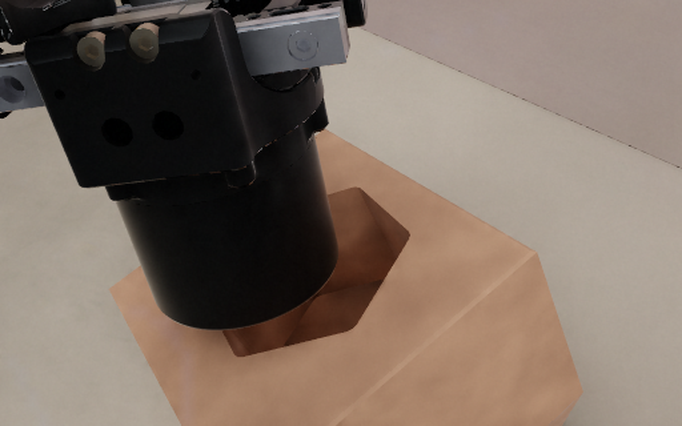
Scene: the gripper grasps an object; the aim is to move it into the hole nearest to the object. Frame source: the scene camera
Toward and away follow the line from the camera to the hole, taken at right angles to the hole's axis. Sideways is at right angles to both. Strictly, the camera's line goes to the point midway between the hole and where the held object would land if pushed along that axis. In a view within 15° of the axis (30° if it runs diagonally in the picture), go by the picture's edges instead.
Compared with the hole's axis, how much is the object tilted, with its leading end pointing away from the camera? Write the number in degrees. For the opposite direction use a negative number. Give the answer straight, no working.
-3
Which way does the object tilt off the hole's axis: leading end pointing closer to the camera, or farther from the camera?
Closer
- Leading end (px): (248, 271)
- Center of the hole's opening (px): (302, 264)
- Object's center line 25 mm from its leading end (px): (223, 189)
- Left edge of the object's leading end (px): (158, 306)
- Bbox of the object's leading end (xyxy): [157, 221, 339, 334]
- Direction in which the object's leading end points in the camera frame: [0.17, 0.84, 0.51]
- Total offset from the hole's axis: 13.1 mm
